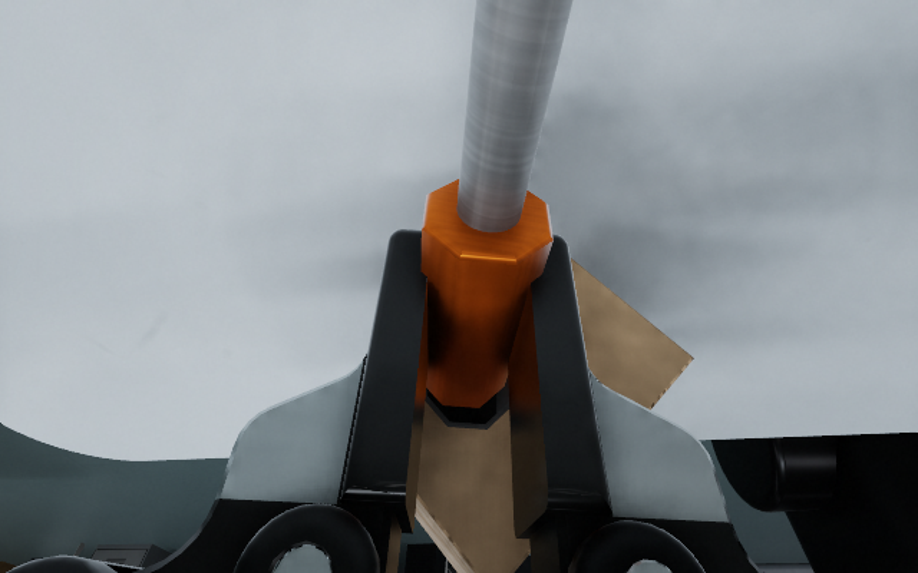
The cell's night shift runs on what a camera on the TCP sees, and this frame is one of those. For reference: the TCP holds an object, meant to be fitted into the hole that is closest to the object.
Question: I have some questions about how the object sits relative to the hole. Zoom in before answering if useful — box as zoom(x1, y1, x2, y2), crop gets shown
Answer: zoom(220, 70, 720, 570)
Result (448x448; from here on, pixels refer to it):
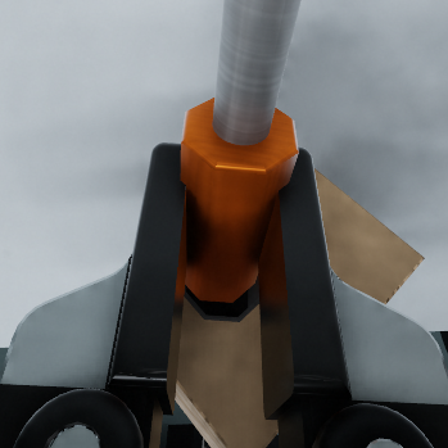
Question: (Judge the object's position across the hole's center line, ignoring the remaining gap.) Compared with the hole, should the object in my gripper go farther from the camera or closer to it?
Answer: It should go farther from the camera.
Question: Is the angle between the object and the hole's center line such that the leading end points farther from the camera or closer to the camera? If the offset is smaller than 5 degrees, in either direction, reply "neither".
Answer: Closer
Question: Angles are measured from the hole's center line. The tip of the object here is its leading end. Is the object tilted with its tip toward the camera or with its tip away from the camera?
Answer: It's tilted 6° with its tip toward the camera.
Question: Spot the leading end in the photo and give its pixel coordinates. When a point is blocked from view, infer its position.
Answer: (217, 268)
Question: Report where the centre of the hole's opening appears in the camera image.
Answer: (223, 279)
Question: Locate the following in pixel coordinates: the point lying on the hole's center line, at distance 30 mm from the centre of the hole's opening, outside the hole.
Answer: (241, 217)
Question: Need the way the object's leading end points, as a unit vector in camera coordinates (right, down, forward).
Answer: [-0.08, 0.64, 0.76]
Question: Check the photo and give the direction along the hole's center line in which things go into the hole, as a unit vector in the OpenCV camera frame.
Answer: [-0.09, 0.55, 0.83]
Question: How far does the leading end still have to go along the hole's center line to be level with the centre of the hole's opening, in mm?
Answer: 9.9 mm
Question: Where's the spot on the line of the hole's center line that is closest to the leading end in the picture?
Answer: (228, 263)
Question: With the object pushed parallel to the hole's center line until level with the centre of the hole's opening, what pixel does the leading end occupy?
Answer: (213, 285)
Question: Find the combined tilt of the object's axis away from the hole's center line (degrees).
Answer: 7 degrees
